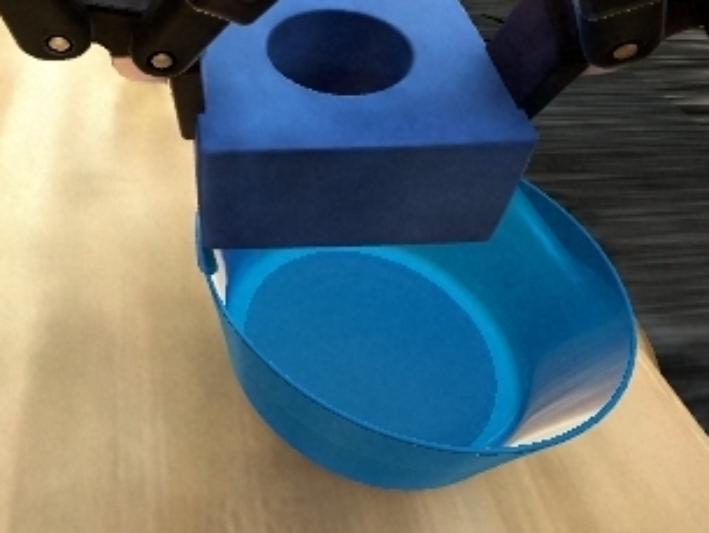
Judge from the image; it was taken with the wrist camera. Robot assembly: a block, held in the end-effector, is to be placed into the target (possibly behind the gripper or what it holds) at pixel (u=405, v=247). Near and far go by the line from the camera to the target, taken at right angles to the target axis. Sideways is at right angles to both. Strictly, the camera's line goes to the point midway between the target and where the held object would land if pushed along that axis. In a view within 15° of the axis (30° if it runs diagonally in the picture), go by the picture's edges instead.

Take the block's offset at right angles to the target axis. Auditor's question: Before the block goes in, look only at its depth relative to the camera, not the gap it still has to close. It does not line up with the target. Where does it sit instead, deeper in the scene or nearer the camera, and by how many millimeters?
Deeper in the scene, 13.7 mm
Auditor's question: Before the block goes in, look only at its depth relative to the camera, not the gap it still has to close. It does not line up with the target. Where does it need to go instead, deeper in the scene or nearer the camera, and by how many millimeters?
Nearer the camera, 13.7 mm
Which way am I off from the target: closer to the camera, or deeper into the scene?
Deeper into the scene.
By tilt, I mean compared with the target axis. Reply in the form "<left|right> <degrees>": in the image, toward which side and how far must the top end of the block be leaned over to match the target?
right 2
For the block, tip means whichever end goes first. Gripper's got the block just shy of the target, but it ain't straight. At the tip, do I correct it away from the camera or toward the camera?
Toward
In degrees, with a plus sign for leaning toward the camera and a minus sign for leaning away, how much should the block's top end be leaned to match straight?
-7°
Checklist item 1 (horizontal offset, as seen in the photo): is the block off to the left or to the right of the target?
Left
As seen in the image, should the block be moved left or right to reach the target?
Right
